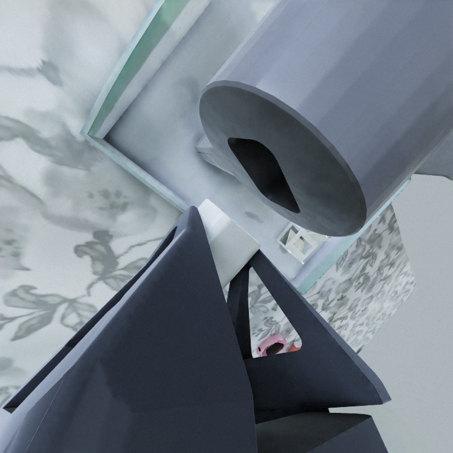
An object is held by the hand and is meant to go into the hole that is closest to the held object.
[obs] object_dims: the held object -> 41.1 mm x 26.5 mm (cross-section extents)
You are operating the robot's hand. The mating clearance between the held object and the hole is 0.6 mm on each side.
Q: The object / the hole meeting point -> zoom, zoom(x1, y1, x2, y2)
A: zoom(180, 100, 370, 290)
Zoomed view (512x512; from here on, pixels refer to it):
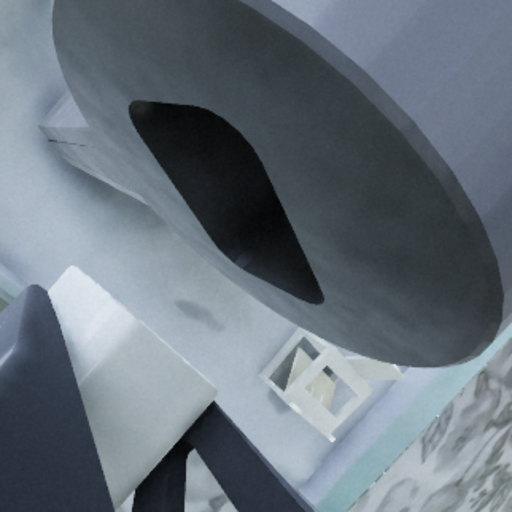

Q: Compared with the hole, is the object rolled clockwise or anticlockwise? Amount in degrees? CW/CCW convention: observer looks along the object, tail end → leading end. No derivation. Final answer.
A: 3° anticlockwise

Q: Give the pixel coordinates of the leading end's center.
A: (149, 329)

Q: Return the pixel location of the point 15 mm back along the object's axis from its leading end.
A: (105, 381)

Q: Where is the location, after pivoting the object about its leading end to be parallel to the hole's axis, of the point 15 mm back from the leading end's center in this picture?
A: (104, 380)

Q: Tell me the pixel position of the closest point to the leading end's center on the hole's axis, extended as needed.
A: (137, 318)

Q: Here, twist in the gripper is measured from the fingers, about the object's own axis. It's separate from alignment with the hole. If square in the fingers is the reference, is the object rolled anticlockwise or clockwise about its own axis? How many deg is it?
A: 9° clockwise

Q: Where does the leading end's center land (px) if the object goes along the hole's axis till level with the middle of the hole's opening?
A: (218, 251)

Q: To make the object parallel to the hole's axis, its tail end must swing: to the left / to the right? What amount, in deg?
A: 1° left

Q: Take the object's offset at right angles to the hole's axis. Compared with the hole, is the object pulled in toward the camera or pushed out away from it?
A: Pushed out

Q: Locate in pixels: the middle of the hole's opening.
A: (230, 213)
